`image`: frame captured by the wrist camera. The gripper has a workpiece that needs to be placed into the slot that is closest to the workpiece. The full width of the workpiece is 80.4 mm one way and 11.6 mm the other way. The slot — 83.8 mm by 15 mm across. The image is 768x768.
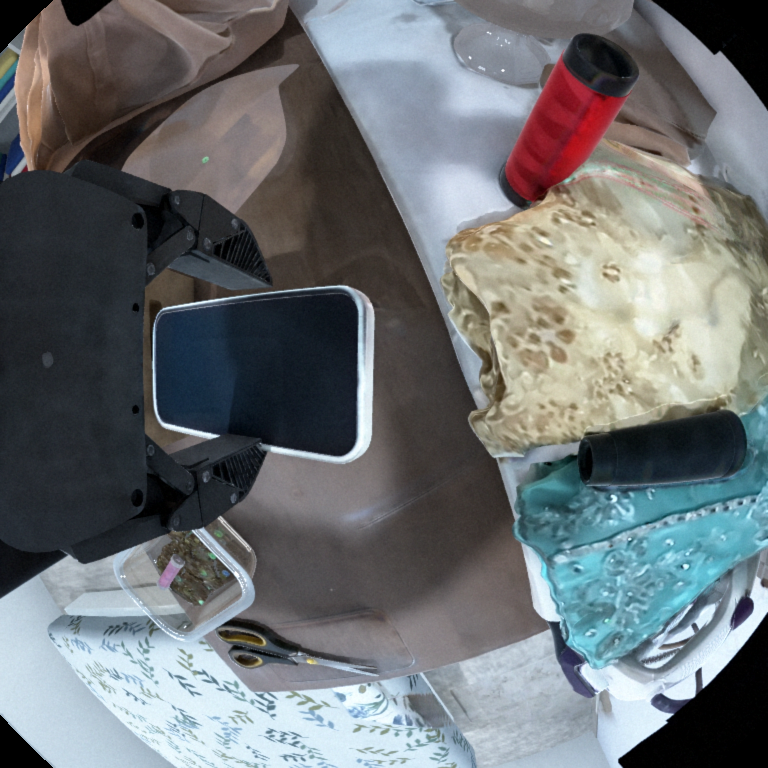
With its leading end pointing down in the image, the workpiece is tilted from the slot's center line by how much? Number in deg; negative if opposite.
-5
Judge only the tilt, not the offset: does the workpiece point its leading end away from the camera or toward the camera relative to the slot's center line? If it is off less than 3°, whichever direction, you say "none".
Away
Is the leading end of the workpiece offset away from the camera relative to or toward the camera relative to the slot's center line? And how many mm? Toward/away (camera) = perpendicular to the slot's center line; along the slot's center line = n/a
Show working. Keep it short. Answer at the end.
Leading end at (158, 367), slot at (157, 357)
Gap along the axis ≈ 6.3 mm
Pushed straight in, it lands at (151, 368)
Its miss has a component of 7.1 px toward the camera
Scale that way ≈ 0.85 px/mm
Offset = 7.1 / 0.85 = 8.4 mm
=> Toward, 8.4 mm
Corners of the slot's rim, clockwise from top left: (149, 298), (161, 301), (169, 413), (157, 416)
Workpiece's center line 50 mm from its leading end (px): (201, 369)
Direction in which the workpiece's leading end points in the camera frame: [-0.94, -0.05, 0.34]
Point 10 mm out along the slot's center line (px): (167, 355)
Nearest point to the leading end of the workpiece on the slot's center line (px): (164, 356)
